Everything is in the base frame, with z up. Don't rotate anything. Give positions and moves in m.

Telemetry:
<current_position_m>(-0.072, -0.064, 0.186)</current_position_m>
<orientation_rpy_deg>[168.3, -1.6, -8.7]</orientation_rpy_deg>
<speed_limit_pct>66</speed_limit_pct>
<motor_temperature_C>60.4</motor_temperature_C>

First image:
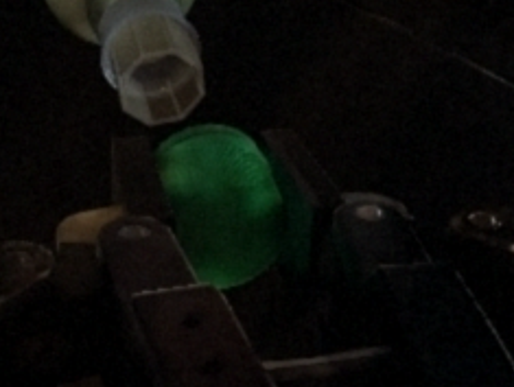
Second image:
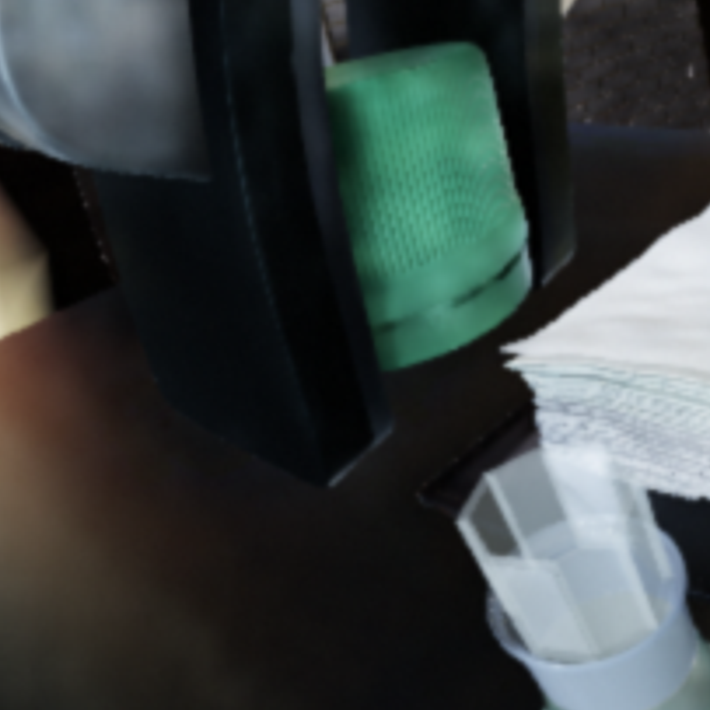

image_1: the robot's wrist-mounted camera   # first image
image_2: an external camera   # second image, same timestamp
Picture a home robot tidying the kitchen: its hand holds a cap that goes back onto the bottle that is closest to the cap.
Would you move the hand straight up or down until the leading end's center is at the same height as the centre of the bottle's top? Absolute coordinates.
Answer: (-0.072, -0.064, 0.159)
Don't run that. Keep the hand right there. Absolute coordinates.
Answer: (-0.072, -0.064, 0.186)
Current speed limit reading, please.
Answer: 66%
